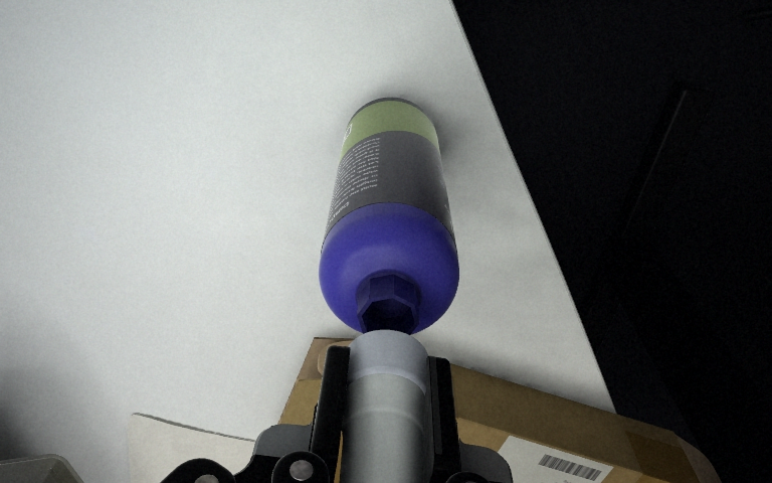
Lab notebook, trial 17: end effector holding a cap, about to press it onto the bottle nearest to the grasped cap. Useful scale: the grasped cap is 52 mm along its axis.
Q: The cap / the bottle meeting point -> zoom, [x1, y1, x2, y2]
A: [230, 163, 550, 483]
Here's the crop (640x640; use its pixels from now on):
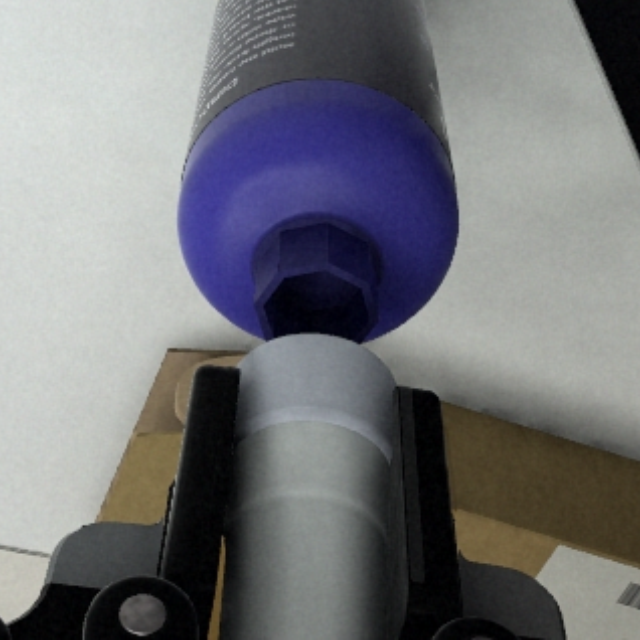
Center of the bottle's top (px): (316, 313)
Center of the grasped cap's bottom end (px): (313, 392)
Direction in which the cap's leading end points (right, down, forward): [0.04, -0.59, 0.80]
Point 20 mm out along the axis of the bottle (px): (315, 402)
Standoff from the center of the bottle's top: 14.7 mm
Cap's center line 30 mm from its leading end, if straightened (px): (310, 557)
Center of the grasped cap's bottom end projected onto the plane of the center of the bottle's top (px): (314, 328)
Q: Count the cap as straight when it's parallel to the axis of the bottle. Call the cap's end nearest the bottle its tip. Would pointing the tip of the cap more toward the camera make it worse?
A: Yes
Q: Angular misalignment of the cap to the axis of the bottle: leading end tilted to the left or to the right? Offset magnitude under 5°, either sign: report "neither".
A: neither
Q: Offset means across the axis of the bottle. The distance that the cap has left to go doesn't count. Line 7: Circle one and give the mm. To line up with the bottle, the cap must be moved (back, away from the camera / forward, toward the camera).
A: Forward, toward the camera, 3.0 mm
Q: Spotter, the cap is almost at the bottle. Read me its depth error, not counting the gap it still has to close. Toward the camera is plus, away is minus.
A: -3.0 mm
